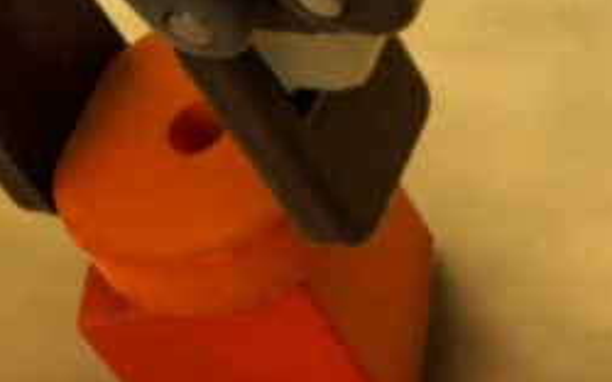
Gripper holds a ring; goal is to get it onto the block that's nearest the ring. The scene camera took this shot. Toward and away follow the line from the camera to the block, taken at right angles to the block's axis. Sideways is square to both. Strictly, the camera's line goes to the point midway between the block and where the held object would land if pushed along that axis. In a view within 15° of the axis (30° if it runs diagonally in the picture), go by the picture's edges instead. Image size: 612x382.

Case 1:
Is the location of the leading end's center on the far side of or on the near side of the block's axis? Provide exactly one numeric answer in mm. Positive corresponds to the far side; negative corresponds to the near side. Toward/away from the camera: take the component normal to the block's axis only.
-3.6
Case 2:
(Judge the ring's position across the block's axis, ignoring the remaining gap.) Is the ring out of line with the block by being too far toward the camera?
Yes
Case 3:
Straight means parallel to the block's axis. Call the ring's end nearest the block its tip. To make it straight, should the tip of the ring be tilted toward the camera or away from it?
The tip should be tilted 4° toward the camera.
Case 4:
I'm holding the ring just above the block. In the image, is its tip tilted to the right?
Yes
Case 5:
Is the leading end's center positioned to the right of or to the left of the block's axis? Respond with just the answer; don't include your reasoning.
Right
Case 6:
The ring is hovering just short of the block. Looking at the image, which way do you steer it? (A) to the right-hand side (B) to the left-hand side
B
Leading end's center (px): (239, 179)
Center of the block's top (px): (204, 191)
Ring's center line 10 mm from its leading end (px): (201, 127)
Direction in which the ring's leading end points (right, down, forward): [0.36, 0.60, 0.72]
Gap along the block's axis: 1.8 mm
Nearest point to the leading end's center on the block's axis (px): (197, 182)
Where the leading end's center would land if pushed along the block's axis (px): (246, 188)
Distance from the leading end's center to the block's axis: 5.4 mm
